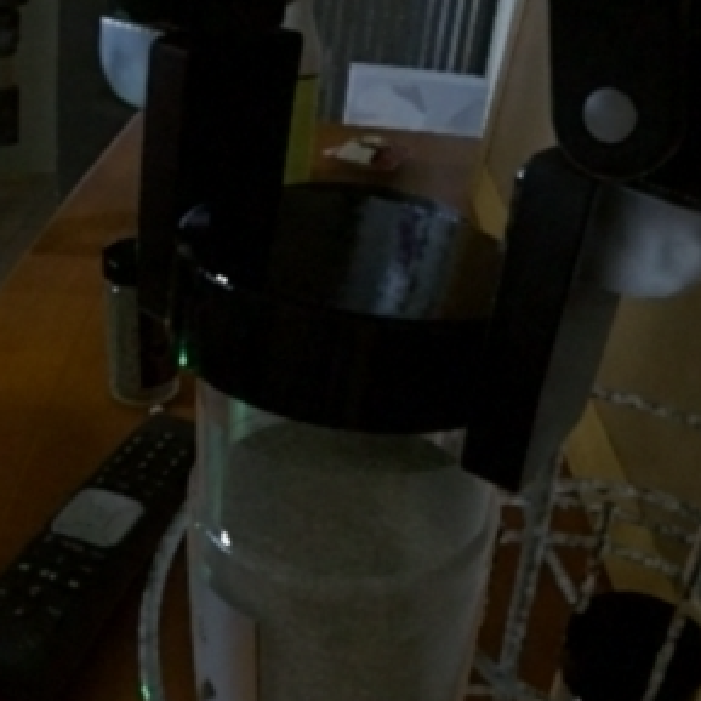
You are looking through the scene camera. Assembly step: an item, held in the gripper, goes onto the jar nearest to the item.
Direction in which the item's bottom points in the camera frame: [-0.24, 0.86, 0.45]
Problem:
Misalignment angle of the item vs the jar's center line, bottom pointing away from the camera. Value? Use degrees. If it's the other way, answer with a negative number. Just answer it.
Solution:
-3
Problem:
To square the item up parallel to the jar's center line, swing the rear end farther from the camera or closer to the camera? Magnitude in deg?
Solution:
Closer, 3°
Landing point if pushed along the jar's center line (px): (337, 470)
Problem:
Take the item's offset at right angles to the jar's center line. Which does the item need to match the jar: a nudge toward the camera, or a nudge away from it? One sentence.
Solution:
It needs a nudge toward the camera.
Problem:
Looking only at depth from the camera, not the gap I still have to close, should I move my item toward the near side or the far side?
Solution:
Toward the near side.
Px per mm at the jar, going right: 7.5
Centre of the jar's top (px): (345, 478)
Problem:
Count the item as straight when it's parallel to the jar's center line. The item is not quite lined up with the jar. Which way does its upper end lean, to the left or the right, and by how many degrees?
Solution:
To the right, 4°
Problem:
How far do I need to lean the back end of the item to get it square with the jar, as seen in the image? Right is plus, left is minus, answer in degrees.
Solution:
-4°
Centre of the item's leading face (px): (348, 341)
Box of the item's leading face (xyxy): [165, 273, 525, 436]
